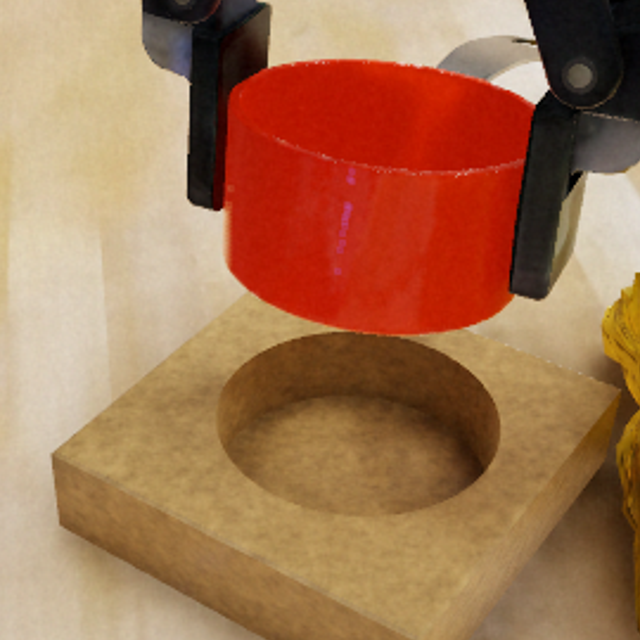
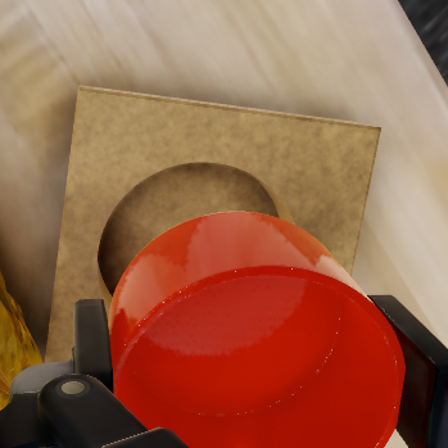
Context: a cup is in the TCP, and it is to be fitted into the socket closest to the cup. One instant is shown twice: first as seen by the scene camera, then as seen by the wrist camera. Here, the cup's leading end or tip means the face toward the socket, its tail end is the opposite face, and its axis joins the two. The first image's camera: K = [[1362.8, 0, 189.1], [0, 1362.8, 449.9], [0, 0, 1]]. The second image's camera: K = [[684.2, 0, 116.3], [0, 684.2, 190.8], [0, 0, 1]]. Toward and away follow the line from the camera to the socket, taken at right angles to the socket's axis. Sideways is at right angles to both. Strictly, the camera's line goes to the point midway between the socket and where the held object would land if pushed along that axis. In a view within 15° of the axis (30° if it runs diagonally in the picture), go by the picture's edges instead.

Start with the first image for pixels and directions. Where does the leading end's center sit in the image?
(368, 267)

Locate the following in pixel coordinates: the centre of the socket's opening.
(356, 416)

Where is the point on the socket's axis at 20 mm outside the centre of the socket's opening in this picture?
(362, 344)

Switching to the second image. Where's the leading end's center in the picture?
(227, 318)

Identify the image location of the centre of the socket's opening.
(199, 263)

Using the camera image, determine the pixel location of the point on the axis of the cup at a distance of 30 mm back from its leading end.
(253, 392)

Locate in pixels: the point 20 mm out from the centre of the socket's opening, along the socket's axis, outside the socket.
(211, 284)

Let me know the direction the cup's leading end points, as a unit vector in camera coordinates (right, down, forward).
[-0.03, -0.35, 0.94]

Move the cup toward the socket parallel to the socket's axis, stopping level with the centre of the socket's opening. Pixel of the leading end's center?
(203, 275)

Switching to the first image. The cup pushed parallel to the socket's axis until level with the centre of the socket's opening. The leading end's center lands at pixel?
(357, 405)

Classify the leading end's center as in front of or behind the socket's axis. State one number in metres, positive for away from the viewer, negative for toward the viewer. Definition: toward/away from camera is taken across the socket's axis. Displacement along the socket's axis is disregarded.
0.0040

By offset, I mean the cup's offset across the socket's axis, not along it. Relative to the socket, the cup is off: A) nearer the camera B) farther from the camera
B

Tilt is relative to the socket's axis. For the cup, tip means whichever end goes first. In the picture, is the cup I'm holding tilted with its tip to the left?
Yes

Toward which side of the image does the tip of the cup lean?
Left

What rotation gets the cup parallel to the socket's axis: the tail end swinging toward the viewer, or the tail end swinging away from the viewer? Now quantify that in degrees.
Toward, 9°

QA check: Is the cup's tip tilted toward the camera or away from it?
The tip is tilted 9° toward the camera.
